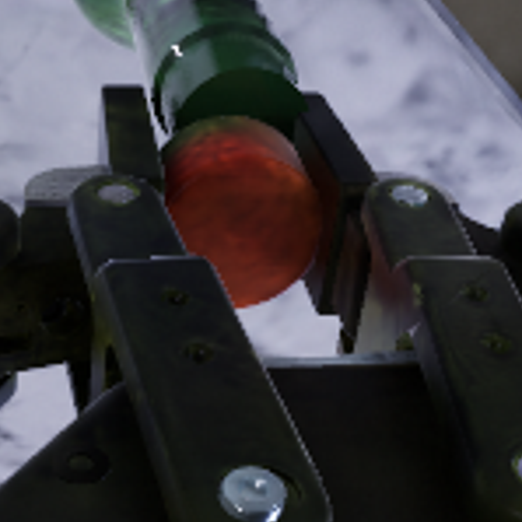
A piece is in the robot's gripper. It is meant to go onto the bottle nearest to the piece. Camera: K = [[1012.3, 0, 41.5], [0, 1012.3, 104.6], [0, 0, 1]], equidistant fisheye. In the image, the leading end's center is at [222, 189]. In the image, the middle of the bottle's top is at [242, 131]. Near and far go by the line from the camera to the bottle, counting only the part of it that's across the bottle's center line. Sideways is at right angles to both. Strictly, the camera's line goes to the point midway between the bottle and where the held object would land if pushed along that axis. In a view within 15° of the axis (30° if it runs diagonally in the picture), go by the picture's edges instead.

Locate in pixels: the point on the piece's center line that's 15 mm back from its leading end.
[240, 238]

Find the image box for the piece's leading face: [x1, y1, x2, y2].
[141, 114, 301, 260]

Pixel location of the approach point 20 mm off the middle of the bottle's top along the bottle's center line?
[271, 201]

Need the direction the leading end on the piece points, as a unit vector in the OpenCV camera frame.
[-0.01, -0.40, 0.92]

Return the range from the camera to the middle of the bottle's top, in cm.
16.2 cm

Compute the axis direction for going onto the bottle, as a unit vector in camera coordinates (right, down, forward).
[-0.04, -0.48, 0.88]

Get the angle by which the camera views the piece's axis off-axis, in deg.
30°

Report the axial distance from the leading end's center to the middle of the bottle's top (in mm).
6 mm

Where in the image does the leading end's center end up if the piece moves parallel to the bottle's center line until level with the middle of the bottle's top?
[216, 170]

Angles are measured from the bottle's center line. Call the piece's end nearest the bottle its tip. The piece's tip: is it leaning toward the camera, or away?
away

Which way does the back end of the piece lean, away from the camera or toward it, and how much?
Toward the camera, 5 degrees.

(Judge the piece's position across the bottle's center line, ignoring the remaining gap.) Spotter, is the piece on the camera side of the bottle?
No

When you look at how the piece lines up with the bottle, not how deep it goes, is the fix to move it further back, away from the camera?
No
